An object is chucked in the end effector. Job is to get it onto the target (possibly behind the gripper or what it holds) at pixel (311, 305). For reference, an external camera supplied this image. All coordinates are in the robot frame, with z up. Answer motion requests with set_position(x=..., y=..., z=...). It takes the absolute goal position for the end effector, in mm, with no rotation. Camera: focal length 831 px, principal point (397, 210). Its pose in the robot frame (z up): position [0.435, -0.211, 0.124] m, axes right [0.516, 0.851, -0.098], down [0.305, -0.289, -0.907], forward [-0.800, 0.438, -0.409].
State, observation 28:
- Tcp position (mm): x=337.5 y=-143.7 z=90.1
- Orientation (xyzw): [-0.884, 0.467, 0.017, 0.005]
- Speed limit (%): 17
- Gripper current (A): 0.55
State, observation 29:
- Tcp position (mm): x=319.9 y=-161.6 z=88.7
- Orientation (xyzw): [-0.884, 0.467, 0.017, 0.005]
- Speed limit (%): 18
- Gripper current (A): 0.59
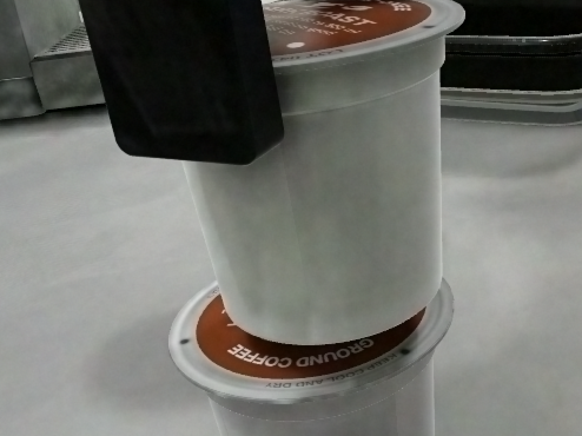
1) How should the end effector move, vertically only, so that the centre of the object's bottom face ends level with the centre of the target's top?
set_position(x=319.9, y=-161.6, z=83.5)
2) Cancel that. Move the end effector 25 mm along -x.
set_position(x=294.9, y=-161.6, z=88.7)
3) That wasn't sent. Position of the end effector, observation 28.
x=337.5 y=-143.7 z=90.1
